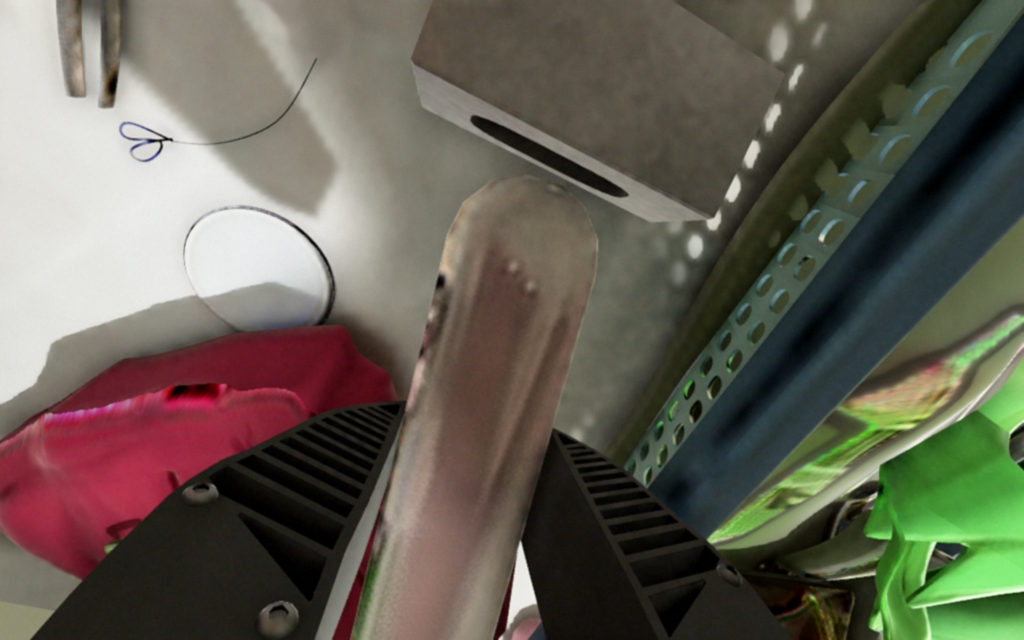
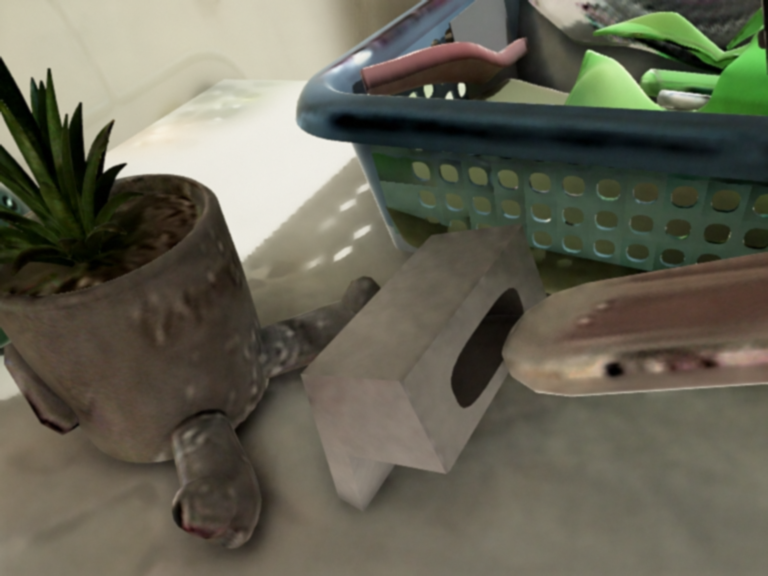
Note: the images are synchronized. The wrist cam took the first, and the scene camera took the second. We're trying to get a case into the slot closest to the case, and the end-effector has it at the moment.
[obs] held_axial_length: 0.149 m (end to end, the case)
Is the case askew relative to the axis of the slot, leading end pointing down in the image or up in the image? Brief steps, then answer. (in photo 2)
Leading end at [508, 343]
30 mm back along its center line: [647, 326]
If it were straight, that would be at [645, 345]
The difference has a component of 19.5 px up in the image
At about 5.07 px/mm, that's 19.5 / 5.07 = 3.8 mm
Its tail end leans asin(3.8 / 30) = 7° that way, so its leading end points down in the image
Answer: Down

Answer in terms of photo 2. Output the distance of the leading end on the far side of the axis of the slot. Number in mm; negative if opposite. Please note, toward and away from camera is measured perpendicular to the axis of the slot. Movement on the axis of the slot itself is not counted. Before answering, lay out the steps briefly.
Photo 2: leading end at [508, 343], slot at [490, 343]
Photo 1: leading end at [542, 180], slot at [551, 159]
Let g be the gap along the axis, d the offset away from photo 2's camera, and s the offset downward in photo 2
s ≈ -0.1 mm
In photo 2 it looks 4.1 mm out along the axis: 0.86 g + 0.51 d = 4.1
In photo 1 it looks 0.2 mm across the axis (right is positive): 0.68 d - 0.74 s = 0.2
Solving: g = 4.7 mm, d = 0.2 mm
Answer: 0.2
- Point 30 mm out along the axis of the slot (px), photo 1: [495, 289]
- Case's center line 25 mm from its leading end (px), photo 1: [513, 293]
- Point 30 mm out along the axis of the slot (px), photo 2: [620, 345]
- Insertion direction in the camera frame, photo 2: [-0.75, 0.05, 0.66]
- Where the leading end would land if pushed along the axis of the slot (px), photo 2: [490, 343]
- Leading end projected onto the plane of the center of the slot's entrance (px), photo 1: [551, 159]
